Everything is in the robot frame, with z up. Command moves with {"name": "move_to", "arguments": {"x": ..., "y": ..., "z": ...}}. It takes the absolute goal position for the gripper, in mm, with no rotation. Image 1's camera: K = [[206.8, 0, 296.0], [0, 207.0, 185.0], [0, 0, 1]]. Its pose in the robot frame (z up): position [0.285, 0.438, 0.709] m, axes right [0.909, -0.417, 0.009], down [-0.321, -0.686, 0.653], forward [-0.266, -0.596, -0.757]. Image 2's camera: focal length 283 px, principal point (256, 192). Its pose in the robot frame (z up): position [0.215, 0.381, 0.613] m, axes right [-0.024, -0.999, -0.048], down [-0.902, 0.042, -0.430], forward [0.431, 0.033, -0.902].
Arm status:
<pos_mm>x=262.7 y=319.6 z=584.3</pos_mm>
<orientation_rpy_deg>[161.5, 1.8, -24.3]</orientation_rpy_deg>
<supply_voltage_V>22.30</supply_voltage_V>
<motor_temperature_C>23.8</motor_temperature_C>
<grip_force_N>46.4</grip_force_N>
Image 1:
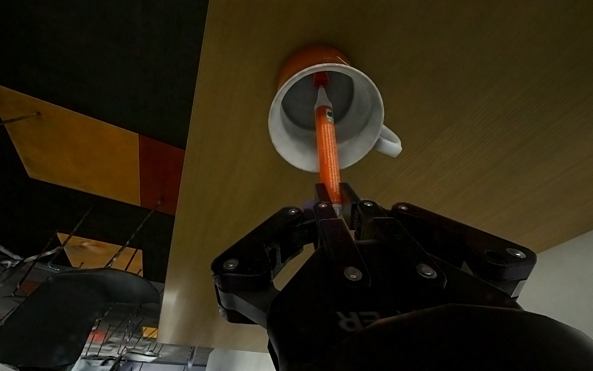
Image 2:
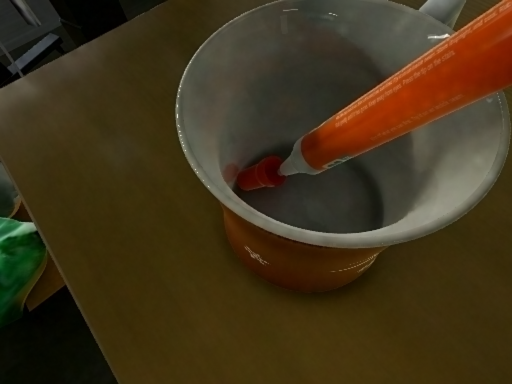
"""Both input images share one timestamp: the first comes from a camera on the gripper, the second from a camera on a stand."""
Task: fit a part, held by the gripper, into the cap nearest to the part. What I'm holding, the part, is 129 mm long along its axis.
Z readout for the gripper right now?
584.3 mm
